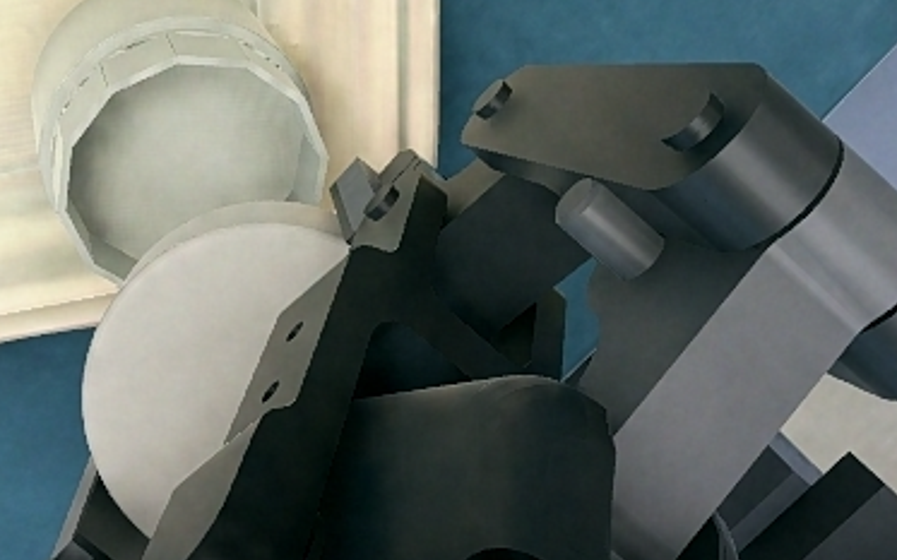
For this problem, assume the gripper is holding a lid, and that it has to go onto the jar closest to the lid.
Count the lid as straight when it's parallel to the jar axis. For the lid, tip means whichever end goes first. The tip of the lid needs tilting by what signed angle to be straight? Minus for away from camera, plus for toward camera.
+20.0°
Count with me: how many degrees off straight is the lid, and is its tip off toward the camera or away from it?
20.0 degrees, away from the camera.
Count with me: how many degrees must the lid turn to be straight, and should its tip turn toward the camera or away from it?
20.0 degrees, toward the camera.
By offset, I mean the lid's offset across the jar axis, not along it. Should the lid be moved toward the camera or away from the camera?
toward the camera
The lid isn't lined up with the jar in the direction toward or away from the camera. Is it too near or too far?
Too far
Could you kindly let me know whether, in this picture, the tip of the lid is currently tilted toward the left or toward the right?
The tip is tilted toward the right.
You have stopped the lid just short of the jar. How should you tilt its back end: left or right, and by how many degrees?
Right, 10.2°
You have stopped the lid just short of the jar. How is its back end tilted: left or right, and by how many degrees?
Left, 10.2°
